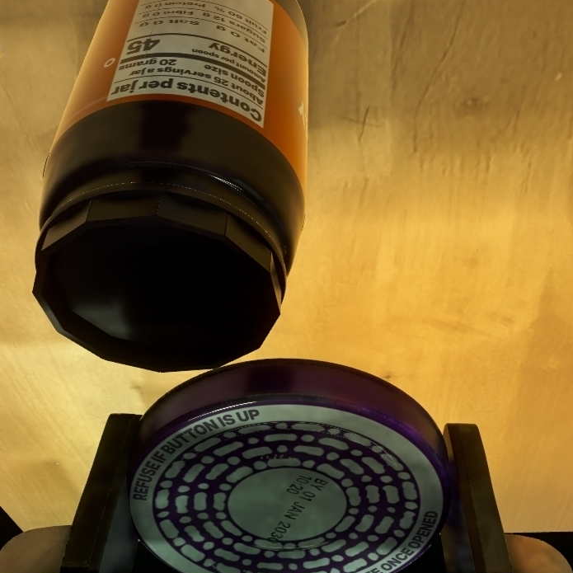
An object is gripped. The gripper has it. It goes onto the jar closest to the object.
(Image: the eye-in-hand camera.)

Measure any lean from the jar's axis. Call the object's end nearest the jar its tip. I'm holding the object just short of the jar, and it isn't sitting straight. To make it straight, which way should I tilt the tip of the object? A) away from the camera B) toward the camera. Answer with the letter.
B
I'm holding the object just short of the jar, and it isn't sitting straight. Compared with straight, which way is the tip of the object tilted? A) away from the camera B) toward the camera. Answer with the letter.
A
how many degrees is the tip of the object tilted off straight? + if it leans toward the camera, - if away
-11.2°
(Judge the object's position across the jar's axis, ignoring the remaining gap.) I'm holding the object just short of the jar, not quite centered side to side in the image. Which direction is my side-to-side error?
Rightward.
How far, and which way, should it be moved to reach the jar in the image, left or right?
33.1 mm left
